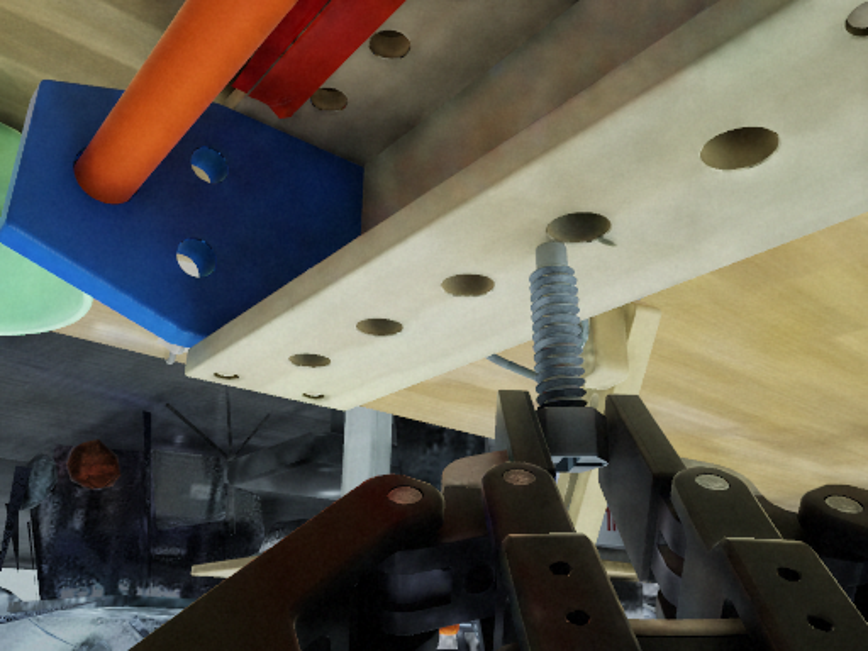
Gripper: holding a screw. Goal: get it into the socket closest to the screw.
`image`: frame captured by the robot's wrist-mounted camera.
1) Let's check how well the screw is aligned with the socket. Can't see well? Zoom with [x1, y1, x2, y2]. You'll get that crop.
[420, 170, 660, 410]
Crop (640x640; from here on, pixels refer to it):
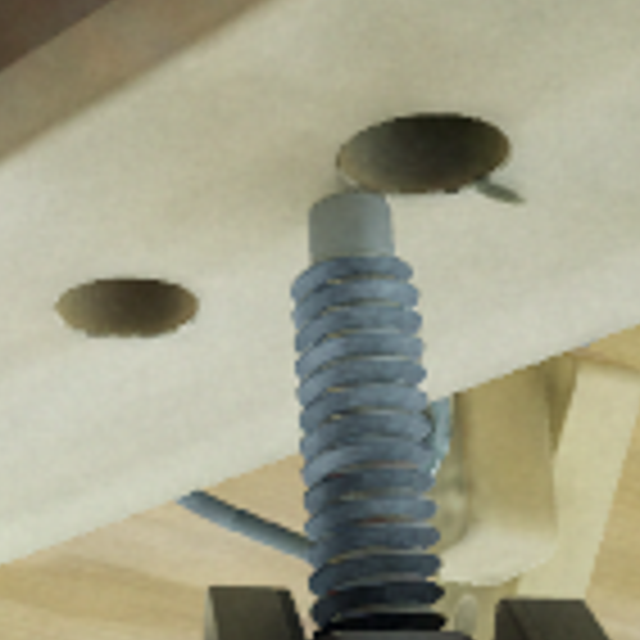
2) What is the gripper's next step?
Move the screw 7 mm right and 3 mm to the near side. Then slide it straight in.
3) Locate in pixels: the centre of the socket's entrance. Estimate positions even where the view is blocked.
(424, 157)
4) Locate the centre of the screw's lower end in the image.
(348, 207)
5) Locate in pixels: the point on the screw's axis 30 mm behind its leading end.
(371, 530)
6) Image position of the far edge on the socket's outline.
(425, 196)
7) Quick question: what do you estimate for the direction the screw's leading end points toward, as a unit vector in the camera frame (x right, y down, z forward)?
[-0.01, -0.93, 0.37]
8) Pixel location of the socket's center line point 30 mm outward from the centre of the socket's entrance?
(446, 479)
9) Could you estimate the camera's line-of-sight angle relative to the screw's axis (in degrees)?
63 degrees
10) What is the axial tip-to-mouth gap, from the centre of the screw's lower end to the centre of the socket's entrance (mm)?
3 mm
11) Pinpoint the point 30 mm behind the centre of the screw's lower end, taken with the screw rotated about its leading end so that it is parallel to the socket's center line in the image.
(365, 529)
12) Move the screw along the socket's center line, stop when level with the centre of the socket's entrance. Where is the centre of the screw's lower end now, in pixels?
(347, 178)
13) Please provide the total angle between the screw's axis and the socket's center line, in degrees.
1 degree
